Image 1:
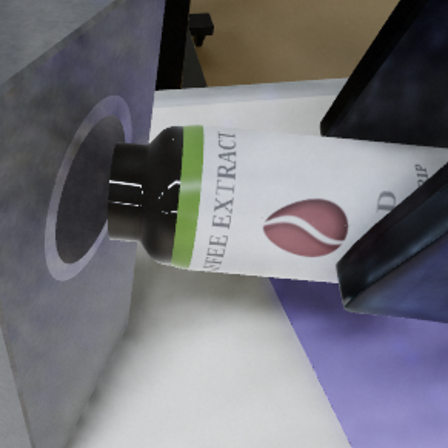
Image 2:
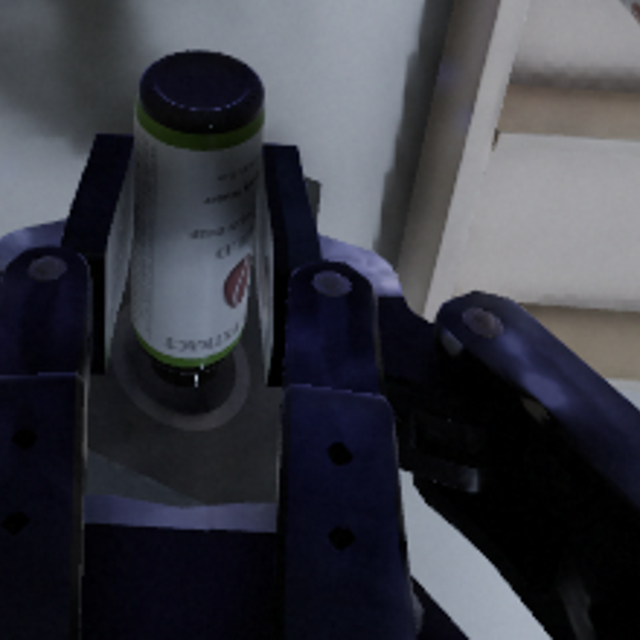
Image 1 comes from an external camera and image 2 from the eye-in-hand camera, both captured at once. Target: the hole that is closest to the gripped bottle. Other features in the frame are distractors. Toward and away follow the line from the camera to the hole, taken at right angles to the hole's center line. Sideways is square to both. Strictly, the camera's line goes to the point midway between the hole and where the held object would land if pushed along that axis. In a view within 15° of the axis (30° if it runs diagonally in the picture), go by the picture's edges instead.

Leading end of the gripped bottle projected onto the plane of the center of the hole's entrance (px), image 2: (179, 364)
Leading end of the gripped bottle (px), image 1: (113, 191)
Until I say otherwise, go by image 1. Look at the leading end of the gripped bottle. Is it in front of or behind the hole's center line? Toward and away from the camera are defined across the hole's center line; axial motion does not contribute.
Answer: In front
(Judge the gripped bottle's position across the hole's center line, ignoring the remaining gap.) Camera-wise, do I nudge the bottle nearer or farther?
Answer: farther
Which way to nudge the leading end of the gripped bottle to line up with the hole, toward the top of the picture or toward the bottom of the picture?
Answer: Down
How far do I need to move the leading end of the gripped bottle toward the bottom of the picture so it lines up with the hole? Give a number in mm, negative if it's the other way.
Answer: +1
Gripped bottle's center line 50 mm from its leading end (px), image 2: (196, 169)
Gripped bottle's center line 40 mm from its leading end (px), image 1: (351, 213)
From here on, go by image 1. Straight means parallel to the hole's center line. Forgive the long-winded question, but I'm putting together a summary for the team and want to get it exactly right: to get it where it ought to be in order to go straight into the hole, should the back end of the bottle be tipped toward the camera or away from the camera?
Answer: Toward
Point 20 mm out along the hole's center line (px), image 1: (203, 230)
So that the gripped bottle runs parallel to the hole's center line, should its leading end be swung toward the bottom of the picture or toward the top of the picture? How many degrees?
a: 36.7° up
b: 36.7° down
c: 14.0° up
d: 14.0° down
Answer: c
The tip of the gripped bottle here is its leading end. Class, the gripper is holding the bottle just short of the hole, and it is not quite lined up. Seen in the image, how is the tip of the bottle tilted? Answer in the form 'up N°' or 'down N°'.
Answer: down 14.0°
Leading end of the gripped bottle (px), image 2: (185, 353)
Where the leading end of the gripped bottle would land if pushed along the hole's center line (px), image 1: (93, 184)
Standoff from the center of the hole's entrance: 4 mm
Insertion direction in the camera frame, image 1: [-0.93, -0.34, 0.15]
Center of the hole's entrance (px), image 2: (180, 356)
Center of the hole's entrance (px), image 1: (93, 192)
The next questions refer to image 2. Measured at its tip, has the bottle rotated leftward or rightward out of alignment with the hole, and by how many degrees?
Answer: Rightward, 16.8°
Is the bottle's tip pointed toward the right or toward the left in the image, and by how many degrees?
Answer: Toward the right, 16.8°
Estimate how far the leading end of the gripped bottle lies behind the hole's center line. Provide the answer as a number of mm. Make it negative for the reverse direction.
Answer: -2
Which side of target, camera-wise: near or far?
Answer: Near.
